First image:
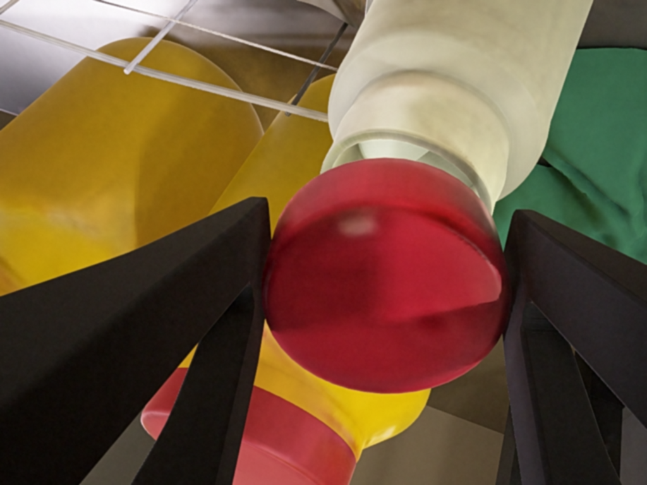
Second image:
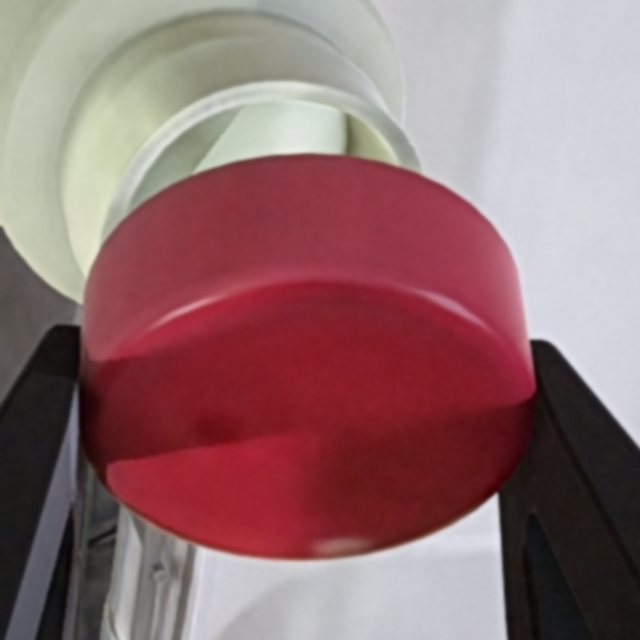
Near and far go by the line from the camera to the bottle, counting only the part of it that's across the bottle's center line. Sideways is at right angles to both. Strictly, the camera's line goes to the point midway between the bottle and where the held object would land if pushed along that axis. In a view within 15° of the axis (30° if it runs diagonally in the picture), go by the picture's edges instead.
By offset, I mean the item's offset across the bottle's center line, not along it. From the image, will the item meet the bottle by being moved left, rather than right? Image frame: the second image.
No
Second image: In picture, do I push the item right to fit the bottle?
Yes
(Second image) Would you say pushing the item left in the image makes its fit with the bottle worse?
Yes
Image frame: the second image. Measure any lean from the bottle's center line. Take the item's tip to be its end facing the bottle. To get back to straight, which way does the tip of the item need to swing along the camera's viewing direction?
Away from the camera
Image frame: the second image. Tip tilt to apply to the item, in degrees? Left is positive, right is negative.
+21.6°
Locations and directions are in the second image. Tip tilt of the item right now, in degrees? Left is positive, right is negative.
-21.6°
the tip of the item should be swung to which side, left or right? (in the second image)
left
